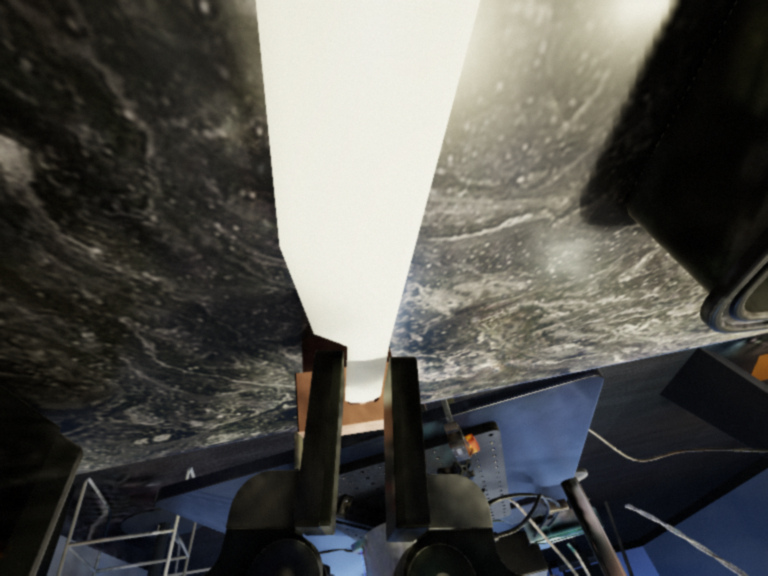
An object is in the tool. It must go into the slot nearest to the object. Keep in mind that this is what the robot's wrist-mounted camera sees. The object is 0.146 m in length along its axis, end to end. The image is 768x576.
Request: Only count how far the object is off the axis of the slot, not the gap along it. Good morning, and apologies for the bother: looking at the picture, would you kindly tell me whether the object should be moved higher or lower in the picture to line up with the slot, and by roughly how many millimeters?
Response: Higher, by 4 mm
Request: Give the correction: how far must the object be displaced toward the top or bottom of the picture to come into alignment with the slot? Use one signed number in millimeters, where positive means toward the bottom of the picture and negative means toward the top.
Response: -4 mm
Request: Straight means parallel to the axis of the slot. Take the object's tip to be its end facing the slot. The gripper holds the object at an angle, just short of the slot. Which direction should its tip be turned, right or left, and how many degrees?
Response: Left, 3 degrees
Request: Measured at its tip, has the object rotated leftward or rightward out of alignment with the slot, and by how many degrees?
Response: Rightward, 3°
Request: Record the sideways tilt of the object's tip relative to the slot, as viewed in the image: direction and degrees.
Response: Right, 3°
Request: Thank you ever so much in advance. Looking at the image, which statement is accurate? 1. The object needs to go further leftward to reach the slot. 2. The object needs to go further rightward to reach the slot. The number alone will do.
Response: 2
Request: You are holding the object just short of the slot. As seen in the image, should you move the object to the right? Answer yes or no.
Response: Yes
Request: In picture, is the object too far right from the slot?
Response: No
